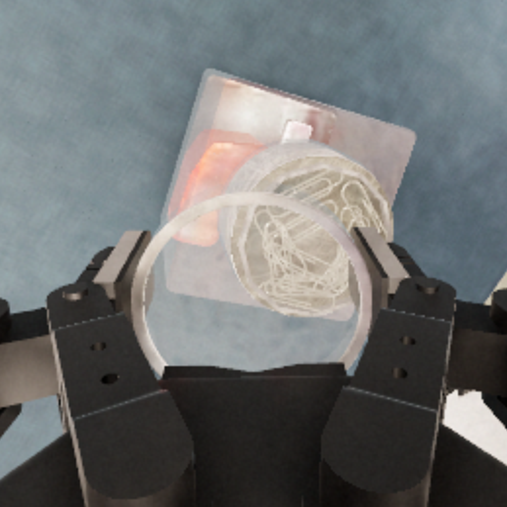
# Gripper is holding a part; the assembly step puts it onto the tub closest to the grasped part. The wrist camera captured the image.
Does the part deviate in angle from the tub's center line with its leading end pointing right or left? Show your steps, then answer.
Leading end at (252, 287)
10 mm back along its center line: (252, 305)
If it were straight, that would be at (260, 304)
The difference has a component of 7.4 px left
At about 3.84 px/mm, that's 7.4 / 3.84 = 1.9 mm
Its rear end leans asin(1.9 / 10) = 11° that way, so its leading end points right
Answer: Right
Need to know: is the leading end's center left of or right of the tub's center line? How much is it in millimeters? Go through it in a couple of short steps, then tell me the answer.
Leading end at (252, 287), tub at (318, 243)
Gap along the axis ≈ 26.8 mm
Pushed straight on, it lands at (235, 250)
Its miss has a component of 83.8 px left
Scale that way ≈ 2.92 px/mm
Offset = 83.8 / 2.92 = 28.7 mm
Answer: 28.7 mm left
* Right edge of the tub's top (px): (393, 237)
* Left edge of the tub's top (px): (239, 250)
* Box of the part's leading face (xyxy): [141, 180, 362, 383]
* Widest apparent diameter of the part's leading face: 222 px
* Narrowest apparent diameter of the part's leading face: 203 px
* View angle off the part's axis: 27°
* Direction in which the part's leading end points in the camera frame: [-0.02, -0.22, 0.98]
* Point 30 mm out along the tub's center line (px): (354, 282)
